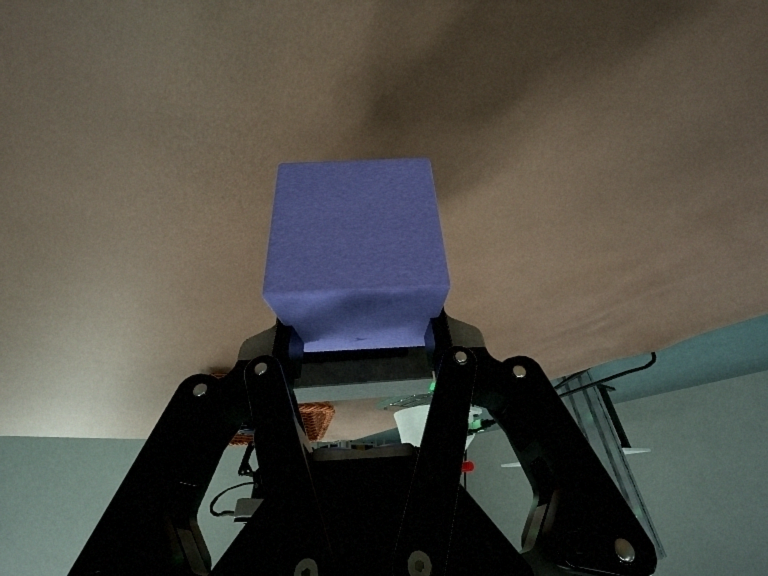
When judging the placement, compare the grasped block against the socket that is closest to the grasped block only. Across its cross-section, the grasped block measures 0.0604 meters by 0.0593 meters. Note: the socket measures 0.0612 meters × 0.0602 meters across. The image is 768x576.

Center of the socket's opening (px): (350, 310)
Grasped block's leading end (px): (364, 294)
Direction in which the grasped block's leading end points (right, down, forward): [0.00, 0.45, 0.89]
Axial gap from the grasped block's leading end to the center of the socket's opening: 20.7 mm
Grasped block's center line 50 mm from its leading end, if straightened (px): (355, 228)
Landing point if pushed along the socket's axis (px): (366, 313)
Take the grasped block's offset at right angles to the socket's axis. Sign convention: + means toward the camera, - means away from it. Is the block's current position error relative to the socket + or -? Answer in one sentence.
The error is +.
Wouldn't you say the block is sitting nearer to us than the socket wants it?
Yes
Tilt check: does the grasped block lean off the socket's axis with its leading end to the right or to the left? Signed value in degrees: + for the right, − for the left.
0
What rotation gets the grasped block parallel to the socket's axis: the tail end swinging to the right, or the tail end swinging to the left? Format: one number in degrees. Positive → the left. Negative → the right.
0
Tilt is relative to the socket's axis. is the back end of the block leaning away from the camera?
no
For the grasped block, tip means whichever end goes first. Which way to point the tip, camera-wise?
Toward the camera.
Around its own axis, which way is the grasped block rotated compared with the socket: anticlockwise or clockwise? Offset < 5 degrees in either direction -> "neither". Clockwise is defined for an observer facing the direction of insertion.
neither
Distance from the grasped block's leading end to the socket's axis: 9.7 mm
